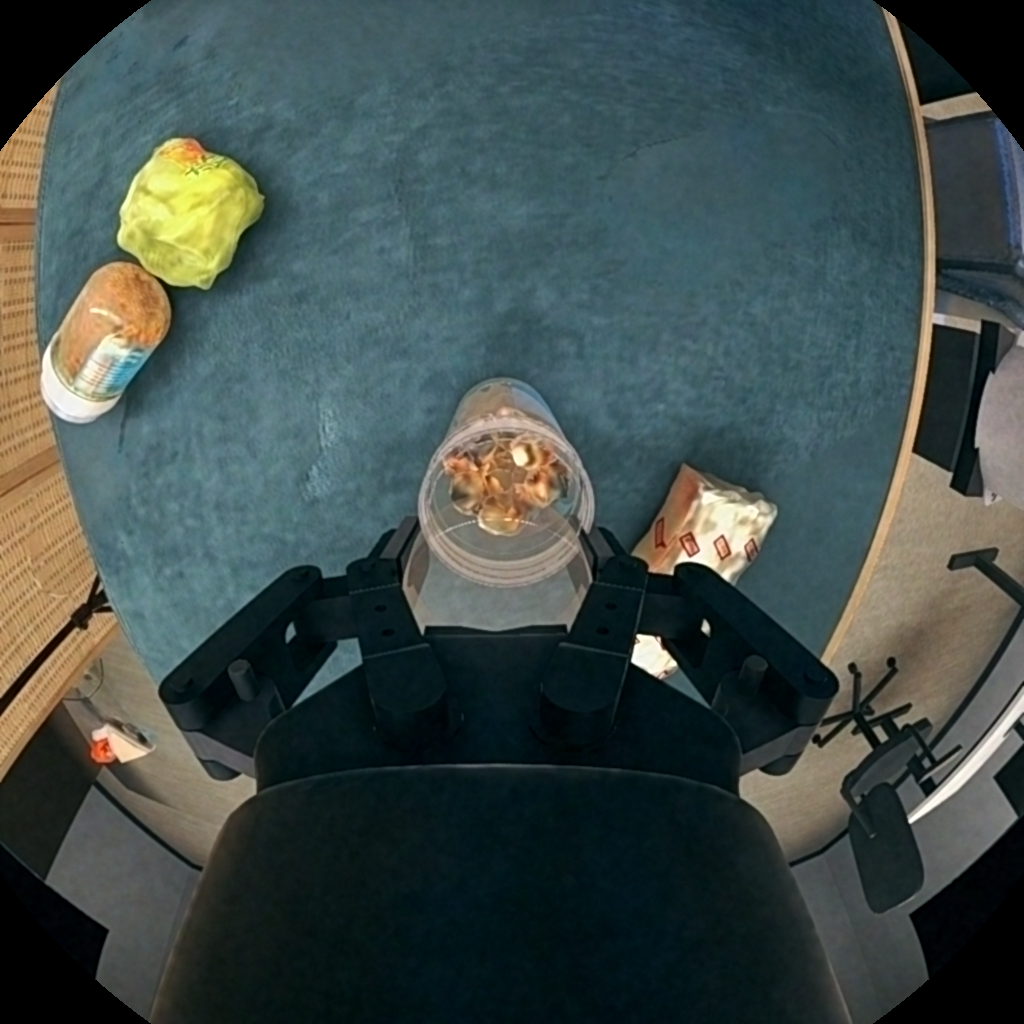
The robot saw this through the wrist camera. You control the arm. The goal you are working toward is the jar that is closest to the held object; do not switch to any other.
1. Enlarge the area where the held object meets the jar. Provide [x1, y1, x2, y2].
[310, 320, 690, 700]
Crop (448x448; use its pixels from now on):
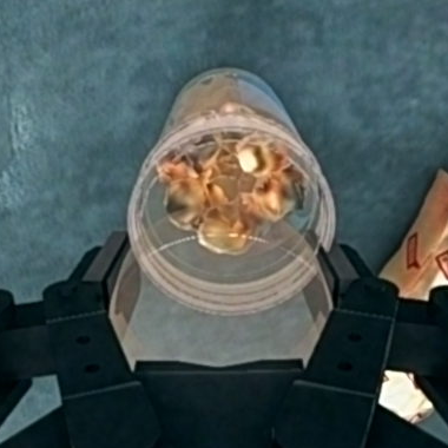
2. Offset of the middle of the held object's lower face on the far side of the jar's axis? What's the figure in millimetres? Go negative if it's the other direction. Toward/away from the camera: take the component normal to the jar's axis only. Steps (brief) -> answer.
Leading end at (220, 298), jar at (232, 229)
Gap along the axis ≈ 7.2 mm
Pushed straight on, it lands at (220, 283)
Its miss has a component of 53.9 px away from the camera
Scale that way ≈ 3.26 px/mm
Offset = 53.9 / 3.26 = 16.5 mm
Answer: 16.5
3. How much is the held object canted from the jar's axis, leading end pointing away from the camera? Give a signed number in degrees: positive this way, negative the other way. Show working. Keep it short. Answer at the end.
Leading end at (220, 298)
10 mm back along its center line: (221, 320)
If it were straight, that would be at (221, 320)
The difference has a component of 0.1 px away from the camera
At about 3.25 px/mm, that's 0.1 / 3.25 = 0.0 mm
Its rear end leans asin(0.0 / 10) = 0° that way
Answer: 0
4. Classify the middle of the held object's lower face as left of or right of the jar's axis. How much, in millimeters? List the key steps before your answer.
Leading end at (220, 298), jar at (232, 229)
Gap along the axis ≈ 7.2 mm
Pushed straight on, it lands at (220, 283)
Its miss has a component of 12.5 px left
Scale that way ≈ 3.74 px/mm
Offset = 12.5 / 3.74 = 3.3 mm
Answer: Left, 3.3 mm
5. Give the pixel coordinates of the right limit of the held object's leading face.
(323, 294)
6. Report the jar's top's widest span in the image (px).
209 px
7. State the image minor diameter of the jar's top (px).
188 px
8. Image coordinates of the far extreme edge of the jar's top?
(233, 315)
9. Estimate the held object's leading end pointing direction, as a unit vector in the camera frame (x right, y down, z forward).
[-0.04, -0.44, 0.90]
